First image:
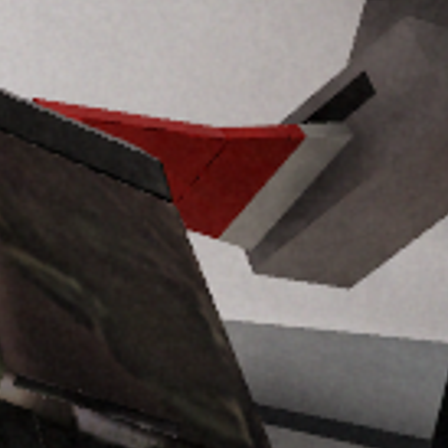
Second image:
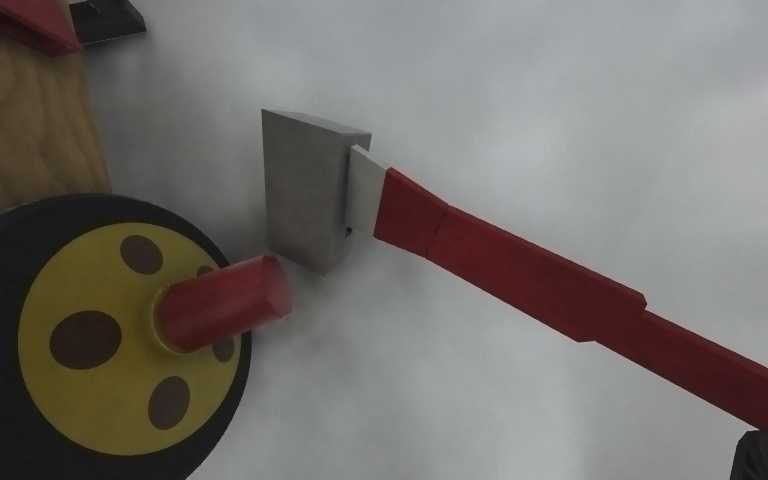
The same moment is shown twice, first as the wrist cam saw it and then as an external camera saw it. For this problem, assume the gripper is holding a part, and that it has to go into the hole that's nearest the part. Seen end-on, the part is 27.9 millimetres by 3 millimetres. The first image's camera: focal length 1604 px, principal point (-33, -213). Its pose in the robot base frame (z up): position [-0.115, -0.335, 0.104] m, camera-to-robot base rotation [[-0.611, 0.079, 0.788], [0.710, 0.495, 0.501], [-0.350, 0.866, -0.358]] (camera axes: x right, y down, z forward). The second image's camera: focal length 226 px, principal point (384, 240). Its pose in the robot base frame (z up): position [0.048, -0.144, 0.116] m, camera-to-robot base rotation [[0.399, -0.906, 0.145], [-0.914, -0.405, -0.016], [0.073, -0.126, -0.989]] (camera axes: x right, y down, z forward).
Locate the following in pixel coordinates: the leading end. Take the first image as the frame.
(296, 187)

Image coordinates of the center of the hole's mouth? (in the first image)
(309, 132)

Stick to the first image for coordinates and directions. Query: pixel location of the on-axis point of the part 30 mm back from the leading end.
(188, 174)

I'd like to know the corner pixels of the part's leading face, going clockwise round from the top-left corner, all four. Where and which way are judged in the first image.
(343, 121), (355, 134), (251, 252), (240, 238)

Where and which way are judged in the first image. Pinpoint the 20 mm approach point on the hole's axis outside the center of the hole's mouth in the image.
(228, 113)

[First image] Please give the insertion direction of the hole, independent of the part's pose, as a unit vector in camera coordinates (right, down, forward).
[0.77, 0.28, 0.57]

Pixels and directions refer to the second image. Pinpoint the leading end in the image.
(349, 189)

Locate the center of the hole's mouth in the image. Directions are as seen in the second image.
(354, 200)

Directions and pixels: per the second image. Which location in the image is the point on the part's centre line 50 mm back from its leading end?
(507, 270)

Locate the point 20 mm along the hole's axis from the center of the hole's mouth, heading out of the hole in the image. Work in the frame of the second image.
(406, 220)

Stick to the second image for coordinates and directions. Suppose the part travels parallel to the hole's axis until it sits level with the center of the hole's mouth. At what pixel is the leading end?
(346, 188)

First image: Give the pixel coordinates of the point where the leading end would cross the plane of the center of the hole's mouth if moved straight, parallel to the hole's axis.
(300, 188)

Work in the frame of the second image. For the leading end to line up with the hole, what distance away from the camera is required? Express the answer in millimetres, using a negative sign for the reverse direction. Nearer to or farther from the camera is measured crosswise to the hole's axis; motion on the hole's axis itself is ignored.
8.8

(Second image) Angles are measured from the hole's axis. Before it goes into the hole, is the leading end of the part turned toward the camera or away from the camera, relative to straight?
away

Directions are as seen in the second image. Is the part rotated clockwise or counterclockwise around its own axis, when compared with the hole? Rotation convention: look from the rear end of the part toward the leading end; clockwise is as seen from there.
counterclockwise

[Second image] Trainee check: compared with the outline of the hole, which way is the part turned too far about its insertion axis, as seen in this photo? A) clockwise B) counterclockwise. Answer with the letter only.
B

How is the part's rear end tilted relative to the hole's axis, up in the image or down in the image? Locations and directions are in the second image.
down

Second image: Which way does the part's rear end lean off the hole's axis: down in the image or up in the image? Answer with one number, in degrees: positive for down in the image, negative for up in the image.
6

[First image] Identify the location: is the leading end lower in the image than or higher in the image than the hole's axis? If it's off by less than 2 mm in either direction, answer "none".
lower

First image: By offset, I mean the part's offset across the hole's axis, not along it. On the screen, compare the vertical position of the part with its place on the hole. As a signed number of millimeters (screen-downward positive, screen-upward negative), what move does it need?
-9.3 mm
